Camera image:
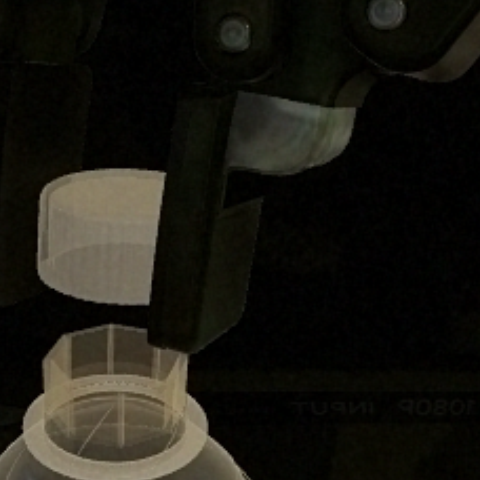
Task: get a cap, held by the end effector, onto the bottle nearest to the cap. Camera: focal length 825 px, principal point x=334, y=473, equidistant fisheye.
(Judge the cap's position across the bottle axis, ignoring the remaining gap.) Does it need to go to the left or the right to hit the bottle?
left
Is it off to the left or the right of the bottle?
right
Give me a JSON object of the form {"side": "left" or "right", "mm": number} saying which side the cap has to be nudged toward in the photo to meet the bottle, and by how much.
{"side": "left", "mm": 1.3}
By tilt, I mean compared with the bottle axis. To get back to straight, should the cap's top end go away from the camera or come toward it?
Toward
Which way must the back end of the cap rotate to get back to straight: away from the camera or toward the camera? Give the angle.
Toward the camera, 1.9°
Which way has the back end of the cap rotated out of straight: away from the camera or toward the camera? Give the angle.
Away from the camera, 1.9°
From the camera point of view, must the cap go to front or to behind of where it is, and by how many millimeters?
To front, 6.5 mm
